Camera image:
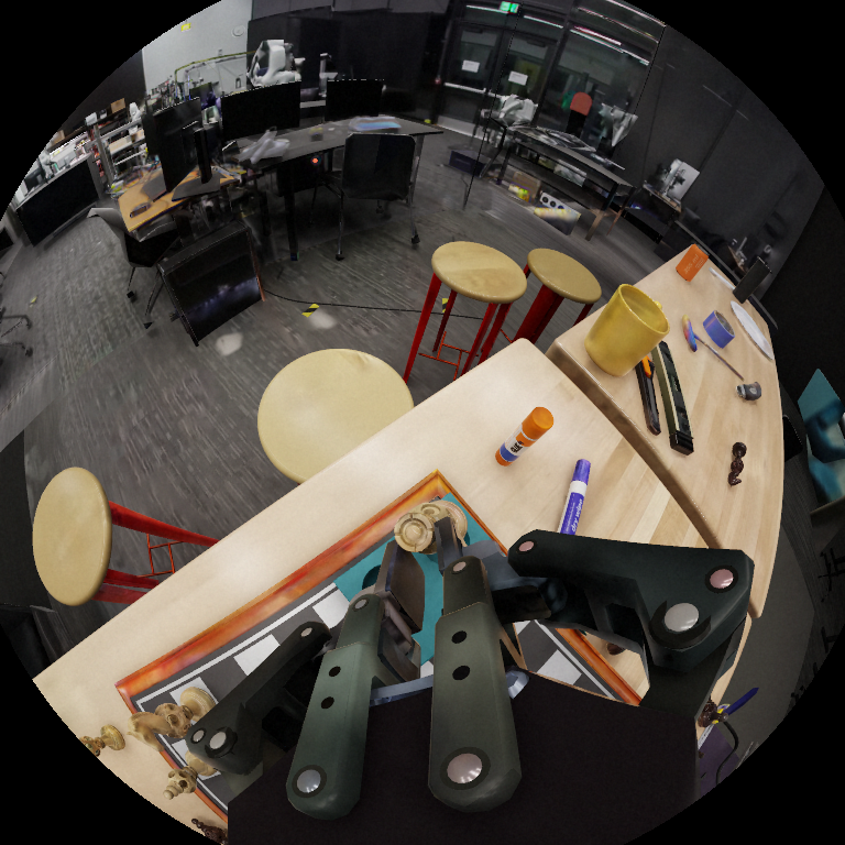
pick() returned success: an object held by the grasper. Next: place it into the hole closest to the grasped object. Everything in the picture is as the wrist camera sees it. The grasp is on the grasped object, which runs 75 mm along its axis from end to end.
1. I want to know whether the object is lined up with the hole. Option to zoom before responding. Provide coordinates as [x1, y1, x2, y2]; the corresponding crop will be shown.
[360, 430, 570, 640]
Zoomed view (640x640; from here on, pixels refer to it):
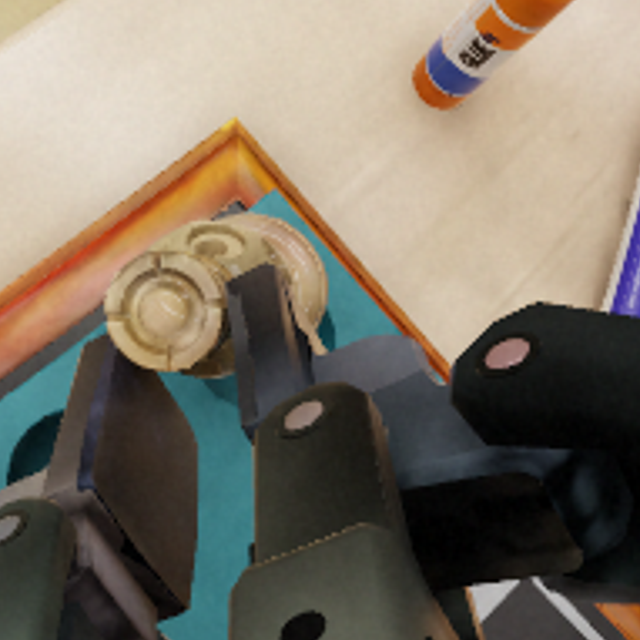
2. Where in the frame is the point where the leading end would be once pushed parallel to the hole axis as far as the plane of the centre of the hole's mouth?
(229, 305)
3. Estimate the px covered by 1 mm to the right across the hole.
4.5
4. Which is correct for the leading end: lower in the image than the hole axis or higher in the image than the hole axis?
higher
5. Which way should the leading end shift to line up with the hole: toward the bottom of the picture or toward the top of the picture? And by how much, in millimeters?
7.2 mm down
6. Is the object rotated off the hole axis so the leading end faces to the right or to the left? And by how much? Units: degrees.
21 degrees right
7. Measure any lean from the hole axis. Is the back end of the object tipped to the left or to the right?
left
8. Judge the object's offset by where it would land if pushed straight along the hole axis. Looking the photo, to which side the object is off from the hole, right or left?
Left
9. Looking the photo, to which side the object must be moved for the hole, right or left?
Right
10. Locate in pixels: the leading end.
(251, 288)
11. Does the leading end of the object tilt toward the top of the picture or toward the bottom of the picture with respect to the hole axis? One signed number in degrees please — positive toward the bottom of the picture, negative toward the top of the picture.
-11
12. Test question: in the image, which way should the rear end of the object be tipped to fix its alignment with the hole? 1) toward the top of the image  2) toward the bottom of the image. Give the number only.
1
